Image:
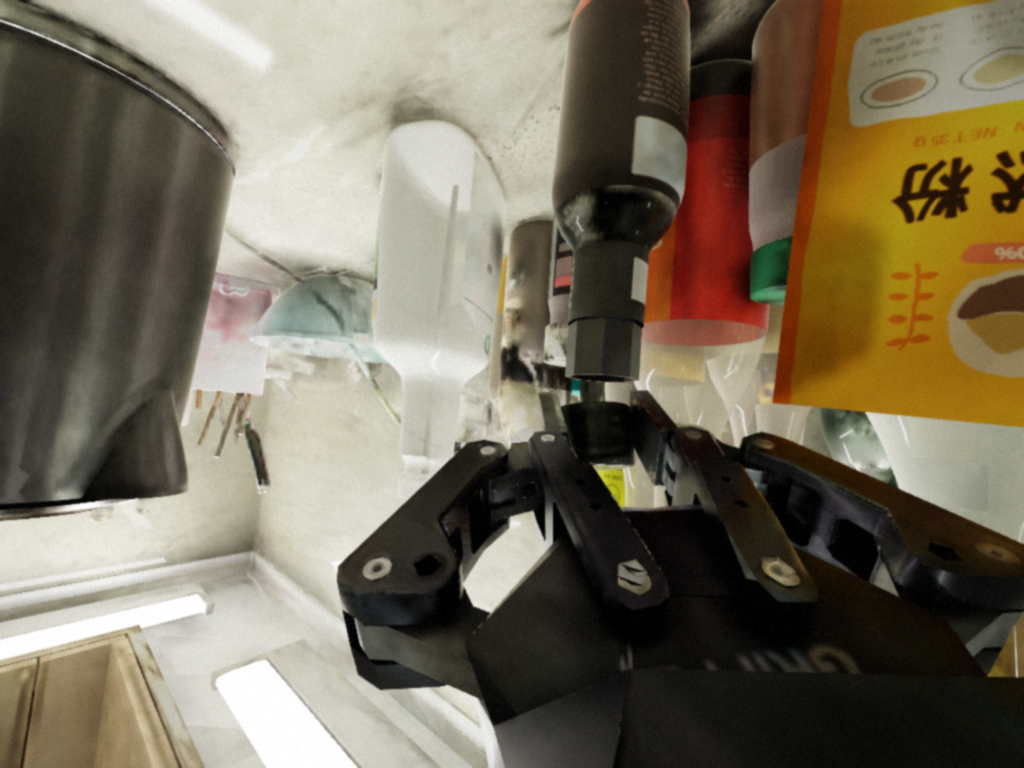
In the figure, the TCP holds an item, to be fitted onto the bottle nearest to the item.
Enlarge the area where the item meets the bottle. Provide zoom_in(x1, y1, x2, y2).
zoom_in(520, 340, 680, 500)
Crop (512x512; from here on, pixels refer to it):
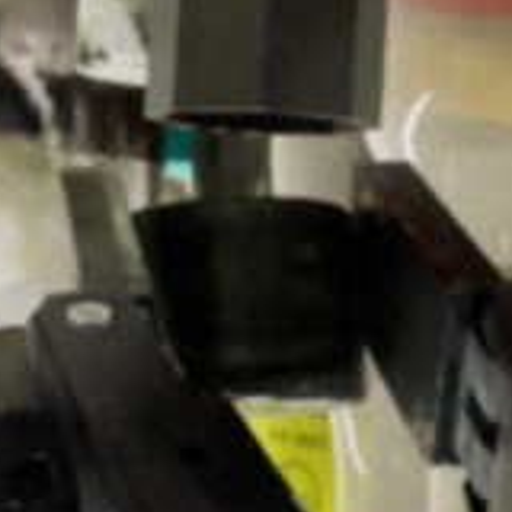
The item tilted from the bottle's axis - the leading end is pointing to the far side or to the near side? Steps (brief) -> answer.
If it were straight, the item would be seen about 88° from end-on
It's seen about 79° from end-on
Its rear end leans 88 - 79 = 9° to the near side, so its leading end points to the far side
Final answer: far side
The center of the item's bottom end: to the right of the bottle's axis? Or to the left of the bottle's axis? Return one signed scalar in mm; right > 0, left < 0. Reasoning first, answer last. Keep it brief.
Leading end at (222, 224), bottle at (259, 122)
Gap along the axis ≈ 12.5 mm
Pushed straight on, it lands at (228, 131)
Its miss has a component of 30.3 px left
Scale that way ≈ 7.93 px/mm
Offset = 30.3 / 7.93 = 3.8 mm
Final answer: -3.8
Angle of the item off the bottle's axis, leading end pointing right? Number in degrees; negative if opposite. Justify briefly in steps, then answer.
Leading end at (222, 224)
20 mm back along its center line: (236, 376)
If it were straight, that would be at (213, 375)
The difference has a component of 22.9 px right
At about 7.83 px/mm, that's 22.9 / 7.83 = 2.9 mm
Its rear end leans asin(2.9 / 20) = 8° that way, so its leading end points left
Final answer: -8
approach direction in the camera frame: [0.08, -0.99, 0.08]
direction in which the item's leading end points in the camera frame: [-0.03, -0.96, 0.27]
